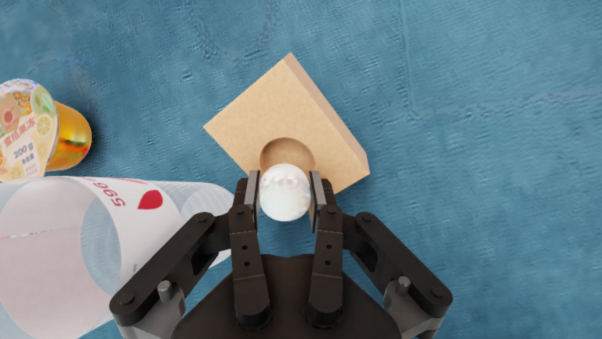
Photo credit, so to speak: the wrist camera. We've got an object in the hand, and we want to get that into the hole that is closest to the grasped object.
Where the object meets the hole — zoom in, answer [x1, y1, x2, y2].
[220, 100, 360, 240]
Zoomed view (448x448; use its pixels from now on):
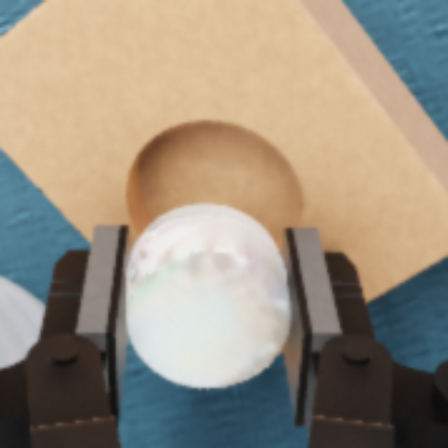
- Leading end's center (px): (205, 273)
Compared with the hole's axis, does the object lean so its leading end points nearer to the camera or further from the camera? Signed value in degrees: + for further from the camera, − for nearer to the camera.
5.5
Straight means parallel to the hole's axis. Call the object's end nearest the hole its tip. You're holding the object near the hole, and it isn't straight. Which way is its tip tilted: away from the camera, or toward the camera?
away
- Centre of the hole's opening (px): (214, 204)
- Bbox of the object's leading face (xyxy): [128, 203, 282, 338]
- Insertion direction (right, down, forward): [0.11, -0.46, 0.88]
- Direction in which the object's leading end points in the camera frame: [-0.08, -0.43, 0.90]
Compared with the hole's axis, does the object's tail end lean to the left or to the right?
Right
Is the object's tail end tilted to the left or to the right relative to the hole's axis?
Right
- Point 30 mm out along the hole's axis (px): (190, 275)
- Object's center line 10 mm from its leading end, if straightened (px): (197, 299)
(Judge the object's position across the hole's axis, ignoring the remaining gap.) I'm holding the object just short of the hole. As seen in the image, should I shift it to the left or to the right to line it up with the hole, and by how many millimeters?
To the left, 2.7 mm
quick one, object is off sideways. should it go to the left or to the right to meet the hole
to the left
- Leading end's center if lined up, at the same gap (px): (204, 234)
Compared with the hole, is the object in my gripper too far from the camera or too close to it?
It's too far from the camera.
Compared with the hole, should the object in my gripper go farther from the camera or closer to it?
It should go closer to the camera.
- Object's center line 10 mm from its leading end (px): (207, 297)
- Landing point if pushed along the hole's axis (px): (215, 240)
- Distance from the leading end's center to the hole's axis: 8.9 mm
